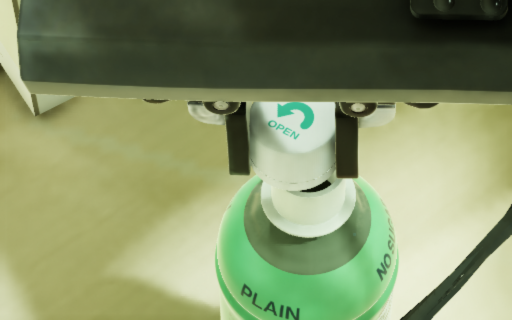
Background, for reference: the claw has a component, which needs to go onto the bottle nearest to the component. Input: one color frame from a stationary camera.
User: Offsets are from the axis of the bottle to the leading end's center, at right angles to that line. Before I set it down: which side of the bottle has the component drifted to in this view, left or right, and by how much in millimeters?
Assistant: Left, 5 millimeters
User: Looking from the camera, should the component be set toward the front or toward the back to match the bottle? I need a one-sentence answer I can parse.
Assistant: It should be set toward the front.
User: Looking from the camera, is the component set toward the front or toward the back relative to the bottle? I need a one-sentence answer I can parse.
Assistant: It is set toward the back.
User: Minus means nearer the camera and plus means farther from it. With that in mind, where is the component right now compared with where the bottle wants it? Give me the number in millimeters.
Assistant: +4 mm
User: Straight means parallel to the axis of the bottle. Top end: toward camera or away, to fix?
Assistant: toward
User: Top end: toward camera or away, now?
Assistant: away
